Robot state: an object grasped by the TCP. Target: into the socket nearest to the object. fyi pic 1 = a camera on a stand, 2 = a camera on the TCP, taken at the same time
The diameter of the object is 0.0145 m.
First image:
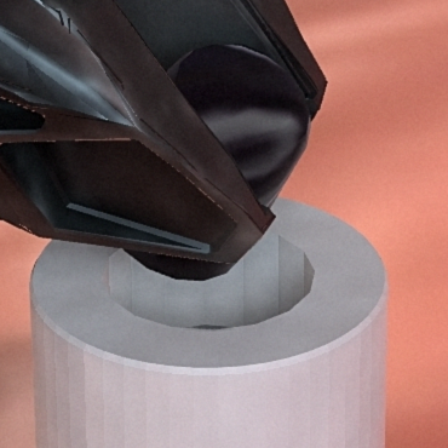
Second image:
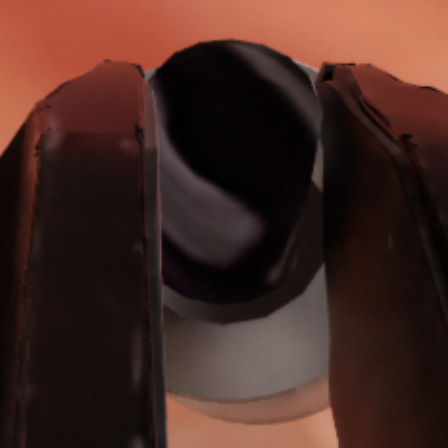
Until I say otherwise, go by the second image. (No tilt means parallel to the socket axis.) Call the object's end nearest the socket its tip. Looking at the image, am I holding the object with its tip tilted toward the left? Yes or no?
Yes
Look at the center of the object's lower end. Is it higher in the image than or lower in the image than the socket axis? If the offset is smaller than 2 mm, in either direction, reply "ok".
lower
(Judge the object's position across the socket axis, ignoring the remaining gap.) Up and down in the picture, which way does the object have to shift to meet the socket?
Up
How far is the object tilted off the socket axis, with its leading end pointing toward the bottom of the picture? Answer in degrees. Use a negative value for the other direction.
25
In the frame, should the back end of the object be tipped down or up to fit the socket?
down
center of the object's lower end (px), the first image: (174, 220)
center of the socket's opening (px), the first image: (208, 274)
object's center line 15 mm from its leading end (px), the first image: (229, 122)
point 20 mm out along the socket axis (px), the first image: (206, 91)
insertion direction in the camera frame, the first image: [0.03, 0.88, 0.48]
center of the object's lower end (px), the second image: (217, 238)
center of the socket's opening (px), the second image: (223, 216)
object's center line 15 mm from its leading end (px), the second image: (229, 124)
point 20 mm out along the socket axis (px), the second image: (192, 158)
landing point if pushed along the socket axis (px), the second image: (225, 251)
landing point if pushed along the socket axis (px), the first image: (175, 269)
